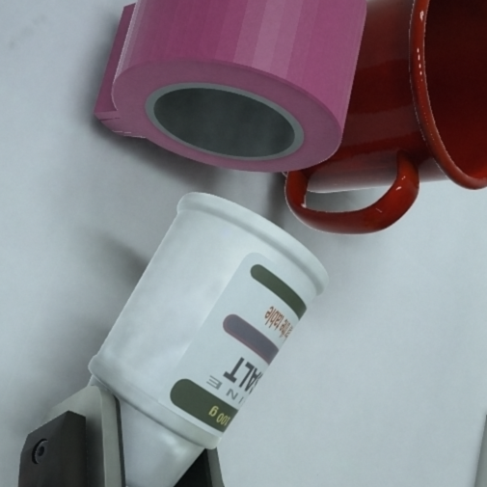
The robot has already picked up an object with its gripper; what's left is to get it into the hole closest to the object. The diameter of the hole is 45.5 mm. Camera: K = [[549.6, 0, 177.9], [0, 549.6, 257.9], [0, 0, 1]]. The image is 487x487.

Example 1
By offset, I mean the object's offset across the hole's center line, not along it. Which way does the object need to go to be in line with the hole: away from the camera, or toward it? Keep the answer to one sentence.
It needs to go away from the camera.

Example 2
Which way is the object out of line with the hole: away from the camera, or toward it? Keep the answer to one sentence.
It is out of line toward the camera.

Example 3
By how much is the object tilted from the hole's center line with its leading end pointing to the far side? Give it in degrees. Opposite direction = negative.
+1

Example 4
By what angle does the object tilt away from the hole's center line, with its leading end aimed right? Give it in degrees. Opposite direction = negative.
+20
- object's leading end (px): (255, 239)
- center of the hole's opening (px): (223, 126)
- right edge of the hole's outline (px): (293, 141)
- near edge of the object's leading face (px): (266, 215)
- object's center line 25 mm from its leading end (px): (204, 317)
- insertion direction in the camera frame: [0.24, -0.95, 0.18]
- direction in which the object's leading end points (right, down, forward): [0.55, -0.82, 0.16]
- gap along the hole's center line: 38.6 mm
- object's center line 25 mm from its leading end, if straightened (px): (234, 330)
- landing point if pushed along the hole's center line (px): (284, 108)
